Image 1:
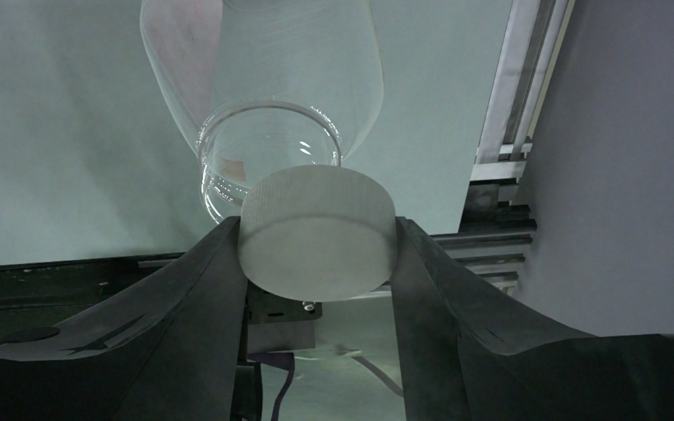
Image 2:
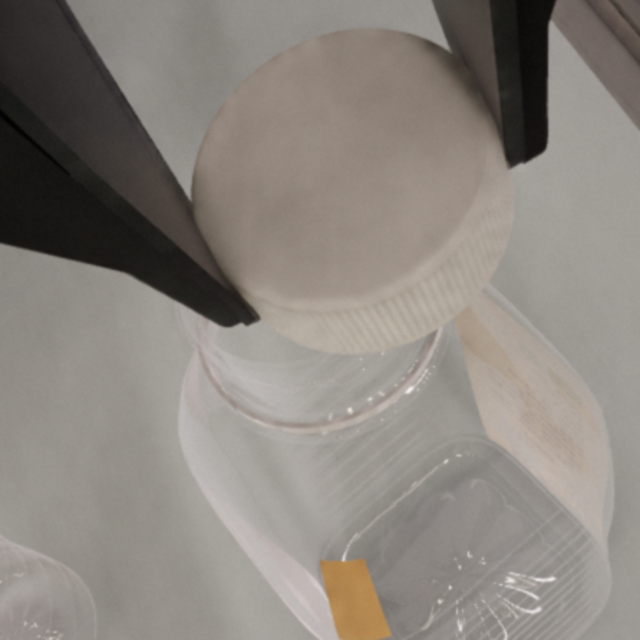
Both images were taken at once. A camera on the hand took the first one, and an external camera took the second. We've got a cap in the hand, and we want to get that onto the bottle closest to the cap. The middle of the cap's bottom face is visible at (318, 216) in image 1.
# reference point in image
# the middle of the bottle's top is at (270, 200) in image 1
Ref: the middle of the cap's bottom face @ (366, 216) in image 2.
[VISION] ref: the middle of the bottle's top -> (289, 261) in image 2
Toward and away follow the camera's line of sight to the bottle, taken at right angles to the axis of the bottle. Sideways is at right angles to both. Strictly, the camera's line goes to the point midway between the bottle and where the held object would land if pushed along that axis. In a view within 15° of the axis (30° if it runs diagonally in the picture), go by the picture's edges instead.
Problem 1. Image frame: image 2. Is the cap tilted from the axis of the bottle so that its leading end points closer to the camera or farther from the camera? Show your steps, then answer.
Leading end at (366, 216)
10 mm back along its center line: (347, 182)
If it were straight, that would be at (350, 175)
The difference has a component of 4.6 px closer to the camera
At about 5.78 px/mm, that's 4.6 / 5.78 = 0.8 mm
Its back end leans asin(0.8 / 10) = 5° that way, so its leading end points farther from the camera
So: farther

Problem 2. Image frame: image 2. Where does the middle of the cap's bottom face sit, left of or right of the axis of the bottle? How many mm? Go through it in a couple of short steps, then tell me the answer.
Leading end at (366, 216), bottle at (289, 261)
Gap along the axis ≈ 4.8 mm
Pushed straight on, it lands at (373, 234)
Its miss has a component of 87.5 px right
Scale that way ≈ 6.61 px/mm
Offset = 87.5 / 6.61 = 13.2 mm
So: right, 13.2 mm

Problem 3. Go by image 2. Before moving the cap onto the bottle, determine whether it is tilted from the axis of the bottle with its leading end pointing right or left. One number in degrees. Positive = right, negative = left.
4

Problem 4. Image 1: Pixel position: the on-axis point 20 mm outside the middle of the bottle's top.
(270, 256)

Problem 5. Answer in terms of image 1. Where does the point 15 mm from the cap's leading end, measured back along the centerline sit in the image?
(317, 261)

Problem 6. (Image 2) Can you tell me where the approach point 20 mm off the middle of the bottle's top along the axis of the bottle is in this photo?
(245, 182)

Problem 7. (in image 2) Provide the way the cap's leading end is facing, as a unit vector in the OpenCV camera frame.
[0.29, 0.30, 0.91]

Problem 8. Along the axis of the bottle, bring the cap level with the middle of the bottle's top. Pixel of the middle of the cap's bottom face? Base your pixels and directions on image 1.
(317, 204)

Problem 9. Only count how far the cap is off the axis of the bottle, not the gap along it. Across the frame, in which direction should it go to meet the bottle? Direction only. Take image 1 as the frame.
left

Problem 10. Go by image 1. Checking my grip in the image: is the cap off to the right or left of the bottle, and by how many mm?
Right, 13.2 mm
